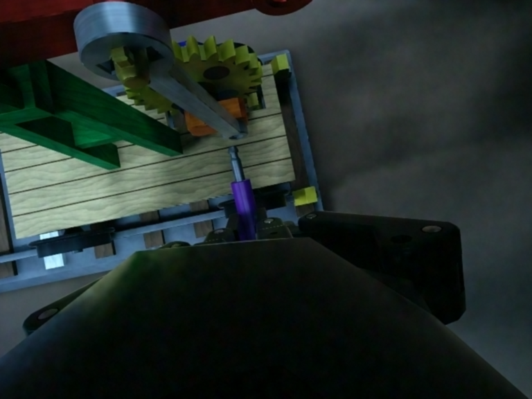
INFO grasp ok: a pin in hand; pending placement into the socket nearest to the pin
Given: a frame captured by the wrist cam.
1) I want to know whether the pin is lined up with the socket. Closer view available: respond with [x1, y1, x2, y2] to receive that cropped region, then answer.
[180, 120, 280, 220]
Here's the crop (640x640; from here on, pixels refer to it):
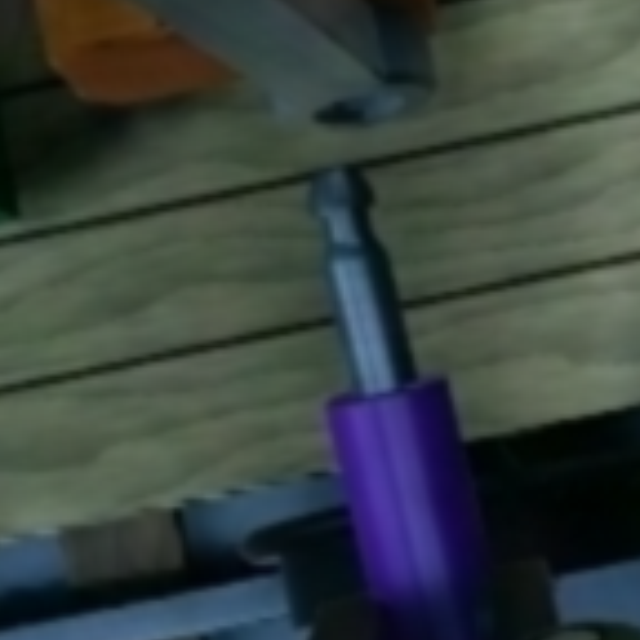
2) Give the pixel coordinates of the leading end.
[333, 170]
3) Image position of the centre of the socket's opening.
[357, 108]
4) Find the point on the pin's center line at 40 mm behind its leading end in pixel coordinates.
[437, 601]
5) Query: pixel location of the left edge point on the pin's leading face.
[304, 176]
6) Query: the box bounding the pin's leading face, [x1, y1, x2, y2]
[304, 163, 362, 176]
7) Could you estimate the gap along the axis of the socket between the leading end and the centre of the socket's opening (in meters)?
0.0056 m
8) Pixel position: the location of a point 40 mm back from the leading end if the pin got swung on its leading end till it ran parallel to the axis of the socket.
[427, 615]
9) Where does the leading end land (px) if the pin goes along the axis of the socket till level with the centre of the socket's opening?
[320, 107]
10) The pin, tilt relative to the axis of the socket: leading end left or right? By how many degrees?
left, 1 deg
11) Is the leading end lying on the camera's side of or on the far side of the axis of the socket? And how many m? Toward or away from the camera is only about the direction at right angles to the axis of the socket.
camera's side, 0.0028 m
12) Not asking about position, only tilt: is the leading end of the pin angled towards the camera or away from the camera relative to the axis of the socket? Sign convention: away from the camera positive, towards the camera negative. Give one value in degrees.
-12
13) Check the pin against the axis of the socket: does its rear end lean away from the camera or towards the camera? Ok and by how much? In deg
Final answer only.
away, 12 deg
